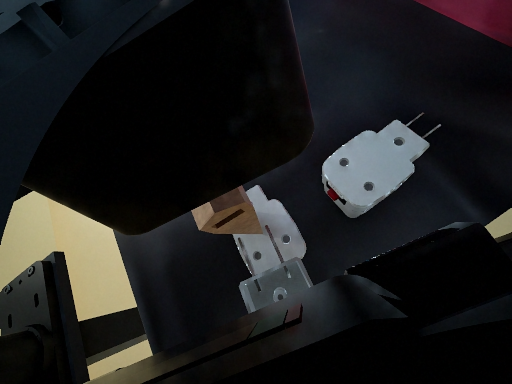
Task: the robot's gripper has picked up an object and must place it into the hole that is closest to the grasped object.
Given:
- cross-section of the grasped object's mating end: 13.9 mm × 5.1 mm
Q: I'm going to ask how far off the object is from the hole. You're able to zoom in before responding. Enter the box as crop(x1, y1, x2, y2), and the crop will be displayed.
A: crop(200, 180, 330, 310)
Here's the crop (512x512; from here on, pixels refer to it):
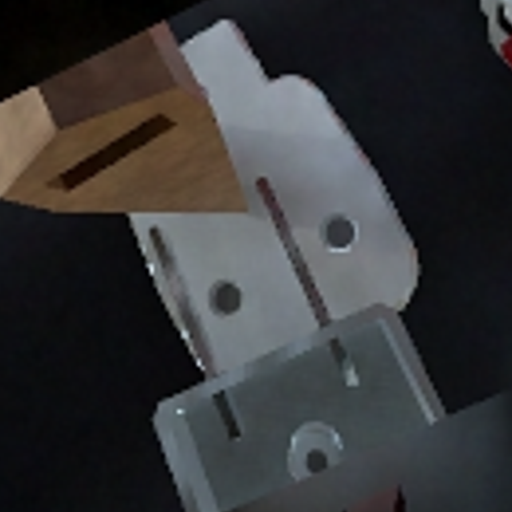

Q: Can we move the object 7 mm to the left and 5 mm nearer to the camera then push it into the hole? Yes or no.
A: No. Swing the object's back end 4 deg to the right and 4 deg nearer to the camera, pivoting on its leading end. Twist it 10 deg anticlockwise, as seen from its back end. Then make that move, and push it straight in.

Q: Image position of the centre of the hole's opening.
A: [111, 154]

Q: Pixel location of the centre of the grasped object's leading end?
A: [208, 205]

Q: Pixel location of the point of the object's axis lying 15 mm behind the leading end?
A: [265, 338]

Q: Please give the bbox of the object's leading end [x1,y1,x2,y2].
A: [146, 175, 268, 234]

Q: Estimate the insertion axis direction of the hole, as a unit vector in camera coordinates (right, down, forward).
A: [-0.45, -0.80, 0.40]

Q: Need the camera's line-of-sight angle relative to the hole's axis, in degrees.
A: 70

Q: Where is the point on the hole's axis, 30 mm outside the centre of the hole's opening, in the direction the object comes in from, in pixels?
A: [241, 428]

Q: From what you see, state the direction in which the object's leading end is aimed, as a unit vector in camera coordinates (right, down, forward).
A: [-0.39, -0.86, 0.34]

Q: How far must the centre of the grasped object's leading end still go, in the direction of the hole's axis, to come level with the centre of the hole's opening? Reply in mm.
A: 9 mm

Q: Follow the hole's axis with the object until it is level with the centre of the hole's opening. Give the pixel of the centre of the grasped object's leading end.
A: [175, 139]
